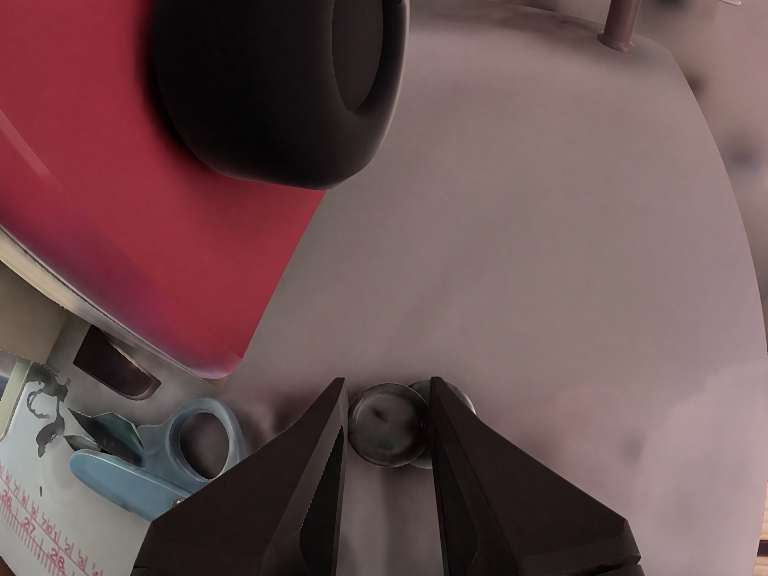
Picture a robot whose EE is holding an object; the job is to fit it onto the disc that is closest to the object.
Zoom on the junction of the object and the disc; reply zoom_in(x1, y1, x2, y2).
zoom_in(280, 296, 560, 576)
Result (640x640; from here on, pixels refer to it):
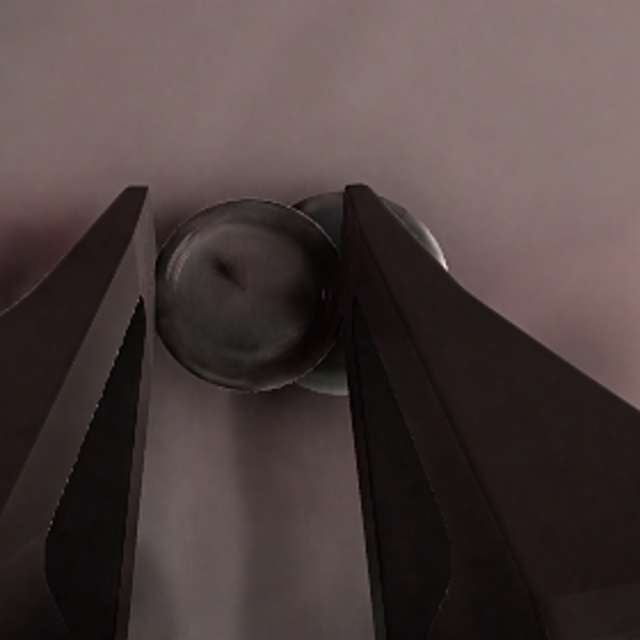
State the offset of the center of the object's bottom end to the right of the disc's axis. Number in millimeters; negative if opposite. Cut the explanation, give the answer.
-13.3
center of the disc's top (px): (345, 289)
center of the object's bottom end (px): (248, 295)
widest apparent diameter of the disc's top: 209 px
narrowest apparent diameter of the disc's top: 199 px
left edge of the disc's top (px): (240, 292)
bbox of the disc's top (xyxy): [241, 190, 449, 392]
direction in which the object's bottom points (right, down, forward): [0.02, 0.48, 0.87]
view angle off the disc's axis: 9 degrees
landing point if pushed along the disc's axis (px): (250, 299)
